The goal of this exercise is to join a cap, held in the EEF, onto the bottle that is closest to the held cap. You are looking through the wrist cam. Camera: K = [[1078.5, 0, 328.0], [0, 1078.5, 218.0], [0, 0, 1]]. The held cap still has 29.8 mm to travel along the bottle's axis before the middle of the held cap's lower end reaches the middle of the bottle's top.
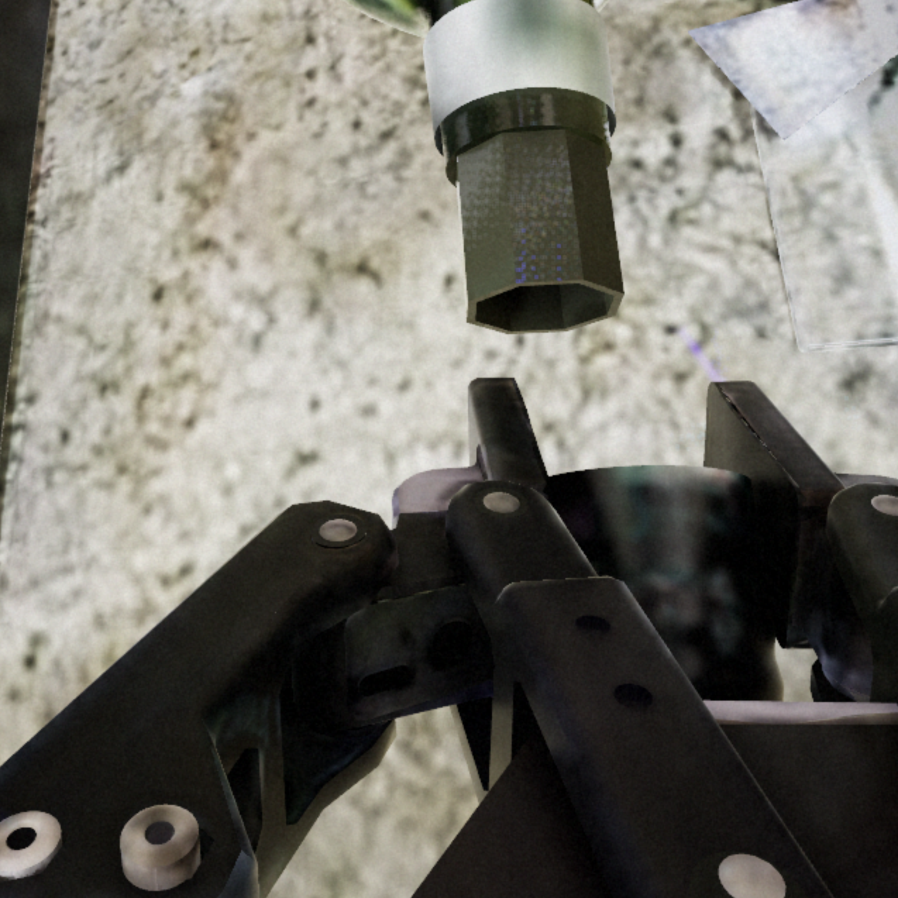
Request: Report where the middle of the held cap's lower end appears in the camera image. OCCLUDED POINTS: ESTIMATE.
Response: (634, 488)
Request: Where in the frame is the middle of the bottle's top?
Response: (543, 308)
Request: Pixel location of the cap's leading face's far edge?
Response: (633, 508)
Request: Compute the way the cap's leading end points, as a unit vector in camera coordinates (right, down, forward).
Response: [0.01, -0.91, 0.42]
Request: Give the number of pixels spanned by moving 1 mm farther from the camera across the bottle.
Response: 2.1
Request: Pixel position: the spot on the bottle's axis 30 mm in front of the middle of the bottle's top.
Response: (563, 502)
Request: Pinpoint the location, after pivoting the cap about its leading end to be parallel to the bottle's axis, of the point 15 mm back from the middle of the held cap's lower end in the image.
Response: (649, 602)
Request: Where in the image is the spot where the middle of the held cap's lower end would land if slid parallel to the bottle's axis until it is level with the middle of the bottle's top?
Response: (607, 288)
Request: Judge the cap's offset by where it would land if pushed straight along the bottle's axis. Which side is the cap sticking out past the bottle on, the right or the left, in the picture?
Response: right
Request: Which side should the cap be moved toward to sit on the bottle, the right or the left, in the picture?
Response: left
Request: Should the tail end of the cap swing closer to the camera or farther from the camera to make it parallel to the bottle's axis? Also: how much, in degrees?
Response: 0°
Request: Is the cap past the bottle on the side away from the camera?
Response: No
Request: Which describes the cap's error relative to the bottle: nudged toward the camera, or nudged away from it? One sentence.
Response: It's nudged toward the camera.
